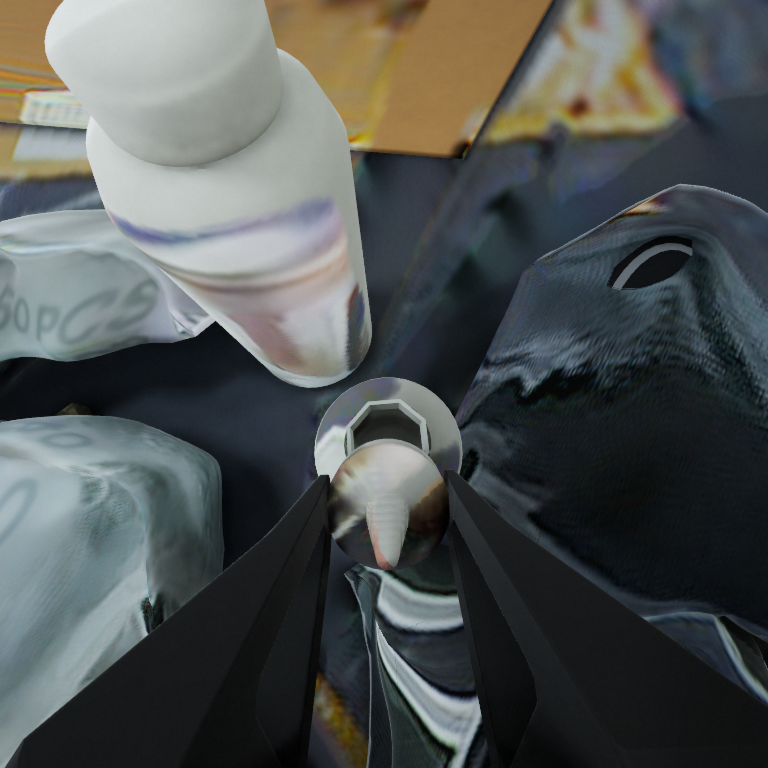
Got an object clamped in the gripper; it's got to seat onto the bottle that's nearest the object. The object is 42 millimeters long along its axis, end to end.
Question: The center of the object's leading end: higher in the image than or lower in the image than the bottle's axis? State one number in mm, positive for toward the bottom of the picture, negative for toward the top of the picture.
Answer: 18.6
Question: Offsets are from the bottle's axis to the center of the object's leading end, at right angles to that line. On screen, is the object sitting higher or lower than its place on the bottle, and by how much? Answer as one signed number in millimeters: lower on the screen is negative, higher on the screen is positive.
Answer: -18.6 mm
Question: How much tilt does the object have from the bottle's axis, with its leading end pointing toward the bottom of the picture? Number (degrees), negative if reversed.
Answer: -17
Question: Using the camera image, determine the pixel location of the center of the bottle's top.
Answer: (387, 439)
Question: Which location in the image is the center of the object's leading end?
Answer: (387, 493)
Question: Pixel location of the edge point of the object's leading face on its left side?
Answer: (332, 493)
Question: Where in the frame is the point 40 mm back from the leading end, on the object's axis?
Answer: (387, 557)
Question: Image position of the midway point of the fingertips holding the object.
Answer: (387, 486)
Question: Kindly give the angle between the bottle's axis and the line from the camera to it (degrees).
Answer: 7°
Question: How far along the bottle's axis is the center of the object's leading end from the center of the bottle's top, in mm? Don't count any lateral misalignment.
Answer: Unclear when looking along the axis: about 1 to 15 mm. A look from the side would settle it.
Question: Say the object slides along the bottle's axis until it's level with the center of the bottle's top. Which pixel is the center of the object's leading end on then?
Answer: (387, 493)
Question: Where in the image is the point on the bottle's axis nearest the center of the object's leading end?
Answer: (387, 437)
